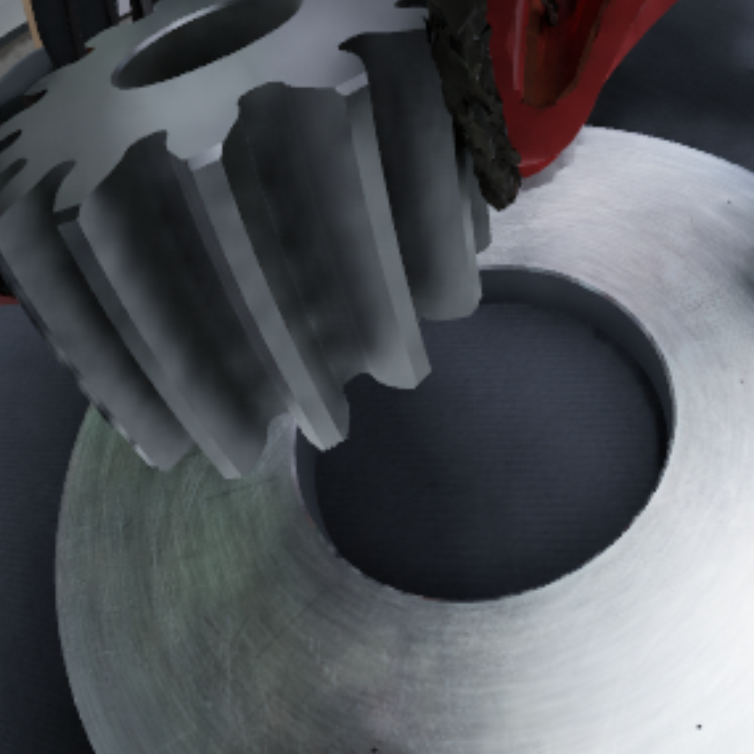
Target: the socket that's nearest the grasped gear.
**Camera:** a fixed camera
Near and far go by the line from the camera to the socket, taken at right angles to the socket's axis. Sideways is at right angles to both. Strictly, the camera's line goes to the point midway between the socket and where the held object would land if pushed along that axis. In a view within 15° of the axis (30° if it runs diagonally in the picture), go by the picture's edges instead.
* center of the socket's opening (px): (475, 404)
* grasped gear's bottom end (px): (282, 283)
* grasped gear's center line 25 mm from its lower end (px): (205, 36)
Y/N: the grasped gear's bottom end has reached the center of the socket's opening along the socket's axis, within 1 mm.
no
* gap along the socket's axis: 26.9 mm
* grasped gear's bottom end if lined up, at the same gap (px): (435, 237)
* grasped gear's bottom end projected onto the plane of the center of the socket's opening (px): (359, 440)
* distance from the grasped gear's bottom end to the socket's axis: 15.9 mm
